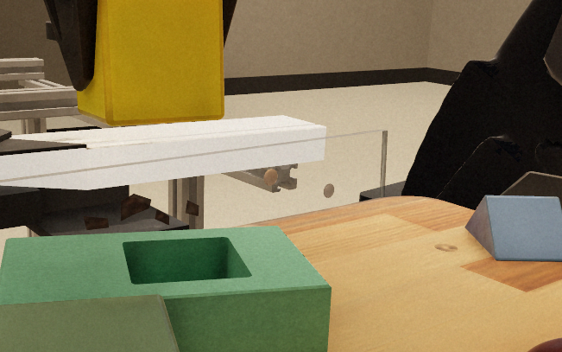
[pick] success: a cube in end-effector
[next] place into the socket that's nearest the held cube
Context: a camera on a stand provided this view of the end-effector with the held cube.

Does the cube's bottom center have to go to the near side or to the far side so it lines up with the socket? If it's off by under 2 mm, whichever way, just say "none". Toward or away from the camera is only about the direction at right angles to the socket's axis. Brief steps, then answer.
Bottom at (149, 117), socket at (184, 258)
Gap along the axis ≈ 39.5 mm
Pushed straight in, it lands at (150, 267)
Its miss has a component of 8.7 px to the near side
Scale that way ≈ 1.34 px/mm
Offset = 8.7 / 1.34 = 6.5 mm
Answer: far side
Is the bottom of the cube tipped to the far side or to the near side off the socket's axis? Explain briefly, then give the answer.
If it were straight, the cube would be seen about 80° from end-on
It's seen about 84° from end-on
Its upper end leans 84 - 80 = 4° to the far side, so its bottom points to the near side
Answer: near side
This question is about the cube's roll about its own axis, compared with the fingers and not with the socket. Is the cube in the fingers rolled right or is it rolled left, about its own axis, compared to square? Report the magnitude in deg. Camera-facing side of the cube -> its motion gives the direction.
3° left
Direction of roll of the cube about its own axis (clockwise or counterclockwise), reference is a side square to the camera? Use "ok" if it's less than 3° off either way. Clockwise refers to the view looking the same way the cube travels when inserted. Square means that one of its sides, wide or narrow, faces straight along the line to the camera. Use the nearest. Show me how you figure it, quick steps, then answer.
Across its bottom, its midline runs from (91, 120) to (203, 114)
Square to the camera, that would run from (89, 118) to (207, 116)
So it's rolled about 18° counterclockwise
Answer: counterclockwise
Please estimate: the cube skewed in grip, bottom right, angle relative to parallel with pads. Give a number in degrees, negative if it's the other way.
0
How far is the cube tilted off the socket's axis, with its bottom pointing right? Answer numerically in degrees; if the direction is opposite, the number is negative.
2
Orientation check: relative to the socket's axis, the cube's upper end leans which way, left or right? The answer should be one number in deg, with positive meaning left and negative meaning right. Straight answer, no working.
2
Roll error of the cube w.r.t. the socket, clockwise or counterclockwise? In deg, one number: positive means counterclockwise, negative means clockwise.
12
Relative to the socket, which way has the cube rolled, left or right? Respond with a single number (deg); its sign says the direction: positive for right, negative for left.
12
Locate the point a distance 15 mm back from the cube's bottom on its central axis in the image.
(146, 55)
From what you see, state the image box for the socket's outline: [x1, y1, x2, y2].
[121, 236, 253, 284]
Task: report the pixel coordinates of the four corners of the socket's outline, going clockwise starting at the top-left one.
(121, 242), (227, 236), (253, 276), (131, 284)
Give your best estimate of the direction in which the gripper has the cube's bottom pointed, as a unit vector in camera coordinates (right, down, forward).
[0.01, 0.97, 0.23]
